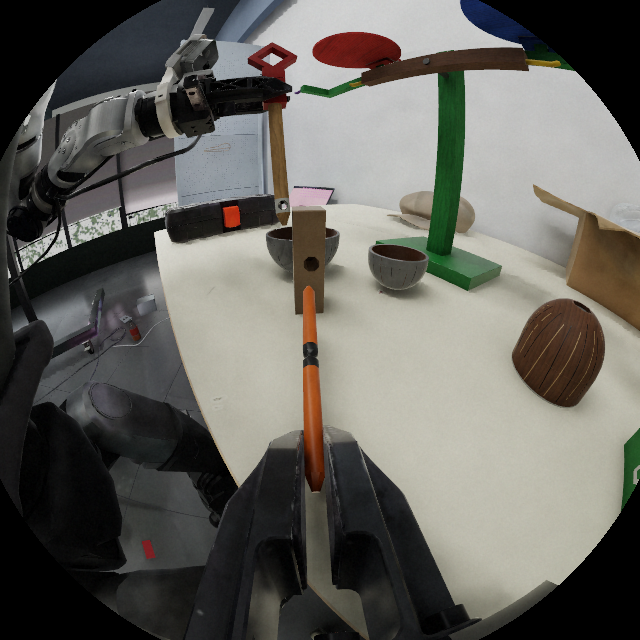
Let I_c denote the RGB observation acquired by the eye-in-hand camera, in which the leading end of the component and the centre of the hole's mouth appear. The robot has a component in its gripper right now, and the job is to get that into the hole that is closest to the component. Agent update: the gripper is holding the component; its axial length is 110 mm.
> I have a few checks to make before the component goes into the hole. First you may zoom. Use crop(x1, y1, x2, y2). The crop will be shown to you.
crop(260, 240, 360, 340)
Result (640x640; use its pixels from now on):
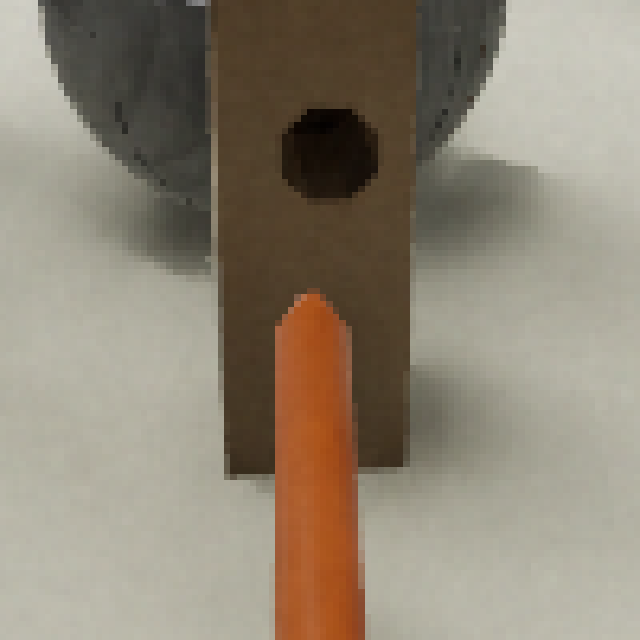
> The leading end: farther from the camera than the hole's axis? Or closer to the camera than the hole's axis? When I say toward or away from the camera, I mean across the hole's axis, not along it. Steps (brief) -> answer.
Leading end at [311, 304], hole at [329, 155]
Gap along the axis ≈ 27.1 mm
Pushed straight in, it lands at [290, 201]
Its miss has a component of 35.5 px farther from the camera
Scale that way ≈ 8.63 px/mm
Offset = 35.5 / 8.63 = 4.1 mm
Answer: Farther
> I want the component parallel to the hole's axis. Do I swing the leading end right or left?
Left
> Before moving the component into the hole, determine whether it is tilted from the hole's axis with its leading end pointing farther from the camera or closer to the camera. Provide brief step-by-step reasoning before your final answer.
If it were straight, the component would be seen about 25° from end-on
It's seen about 33° from end-on
Its rear end leans 33 - 25 = 8° farther from the camera, so its leading end points closer to the camera
Answer: Closer
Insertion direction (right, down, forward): [-0.12, -0.53, 0.84]
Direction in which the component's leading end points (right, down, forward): [-0.05, -0.65, 0.76]
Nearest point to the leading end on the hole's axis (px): [357, 251]
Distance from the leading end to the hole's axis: 6.7 mm
